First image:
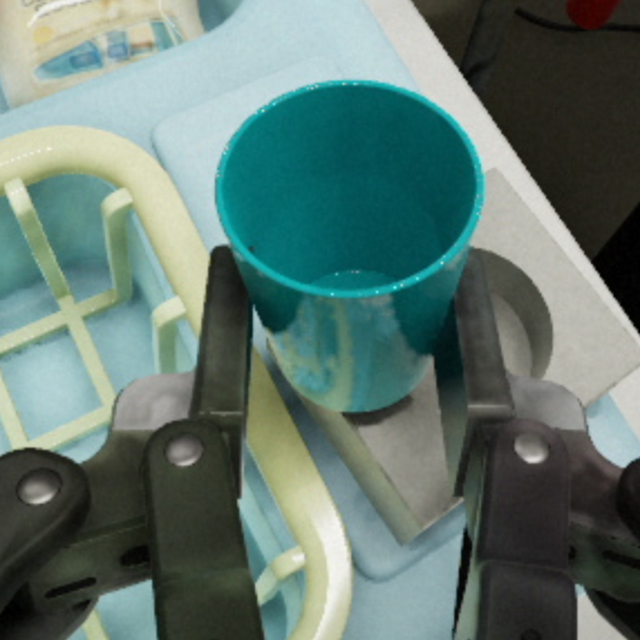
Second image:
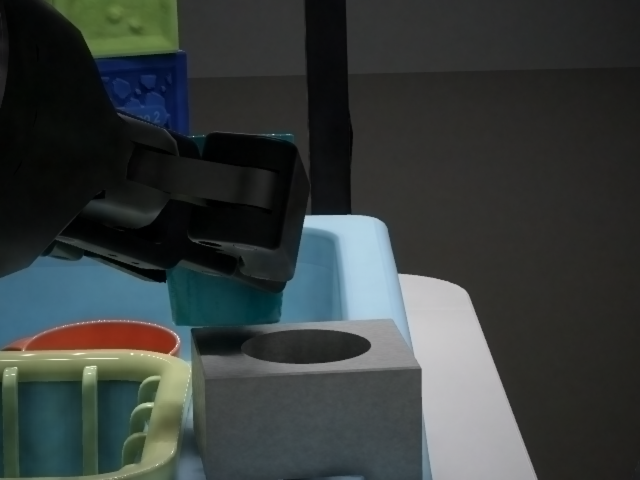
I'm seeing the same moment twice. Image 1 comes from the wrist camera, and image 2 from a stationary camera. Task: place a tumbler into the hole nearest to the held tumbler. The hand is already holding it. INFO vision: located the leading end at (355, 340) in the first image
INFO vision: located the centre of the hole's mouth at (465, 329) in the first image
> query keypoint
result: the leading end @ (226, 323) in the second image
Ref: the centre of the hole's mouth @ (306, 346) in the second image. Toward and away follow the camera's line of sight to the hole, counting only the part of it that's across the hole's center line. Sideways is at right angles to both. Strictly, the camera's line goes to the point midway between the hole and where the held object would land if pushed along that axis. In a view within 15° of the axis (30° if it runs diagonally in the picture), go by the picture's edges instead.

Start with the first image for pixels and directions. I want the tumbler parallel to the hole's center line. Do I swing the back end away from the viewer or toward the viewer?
toward
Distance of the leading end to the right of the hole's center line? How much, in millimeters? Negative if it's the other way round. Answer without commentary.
-19.0
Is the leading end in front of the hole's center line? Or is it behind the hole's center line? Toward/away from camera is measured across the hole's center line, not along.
in front
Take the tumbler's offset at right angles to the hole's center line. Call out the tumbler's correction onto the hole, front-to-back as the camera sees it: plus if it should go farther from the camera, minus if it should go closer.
+13.7 mm
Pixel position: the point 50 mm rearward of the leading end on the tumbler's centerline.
(350, 191)
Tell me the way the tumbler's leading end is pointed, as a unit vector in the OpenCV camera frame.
[-0.02, 0.56, 0.83]
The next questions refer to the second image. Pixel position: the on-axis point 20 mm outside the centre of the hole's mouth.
(304, 277)
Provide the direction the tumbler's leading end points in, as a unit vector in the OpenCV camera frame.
[0.03, 1.00, 0.02]
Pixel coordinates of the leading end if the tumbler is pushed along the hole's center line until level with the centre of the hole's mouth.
(227, 341)
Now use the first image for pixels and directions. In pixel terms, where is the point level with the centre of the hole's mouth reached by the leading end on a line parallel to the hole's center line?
(353, 347)
